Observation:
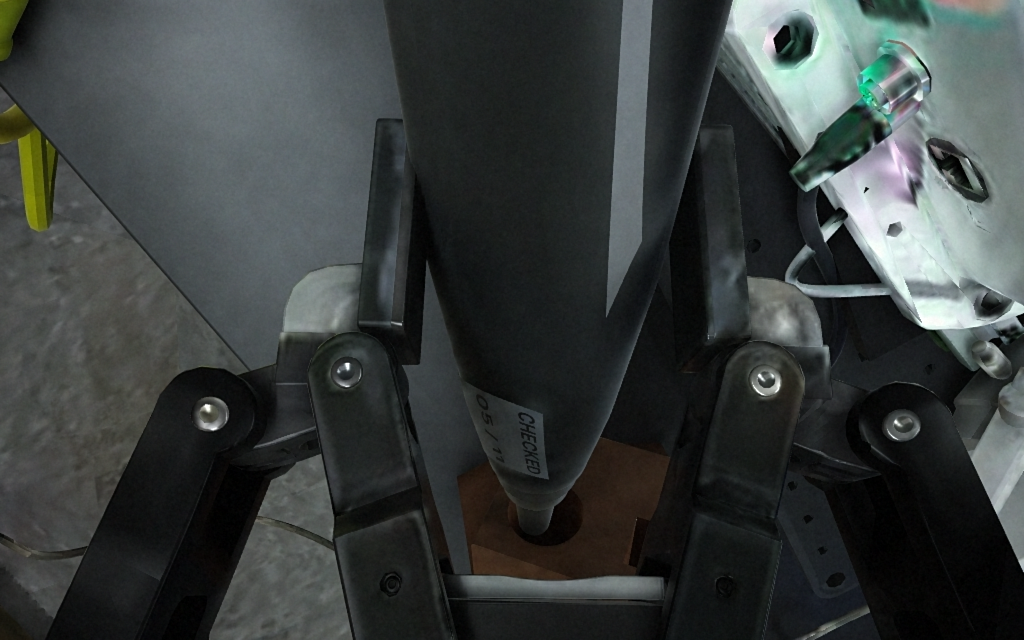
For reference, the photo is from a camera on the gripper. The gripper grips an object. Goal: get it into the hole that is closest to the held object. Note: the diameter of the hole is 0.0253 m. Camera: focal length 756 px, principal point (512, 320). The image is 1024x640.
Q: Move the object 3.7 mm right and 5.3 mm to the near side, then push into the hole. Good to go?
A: Not yet. That move goes the wrong way. Swing the object's back end 9° to the far side, pivoting on its leading end. Shift the object 3.7 mm right and 5.3 mm to the far side. Then push it straight in.
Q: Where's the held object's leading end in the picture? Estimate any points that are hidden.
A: (534, 520)
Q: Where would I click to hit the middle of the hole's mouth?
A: (545, 511)
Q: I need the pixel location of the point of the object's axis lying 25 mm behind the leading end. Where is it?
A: (535, 486)
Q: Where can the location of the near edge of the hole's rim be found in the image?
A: (545, 546)
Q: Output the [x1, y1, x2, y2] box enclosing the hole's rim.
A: [507, 480, 583, 546]
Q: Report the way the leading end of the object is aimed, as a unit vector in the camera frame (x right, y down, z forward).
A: [0.01, 0.62, 0.79]
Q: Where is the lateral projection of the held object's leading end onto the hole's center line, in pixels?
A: (545, 506)
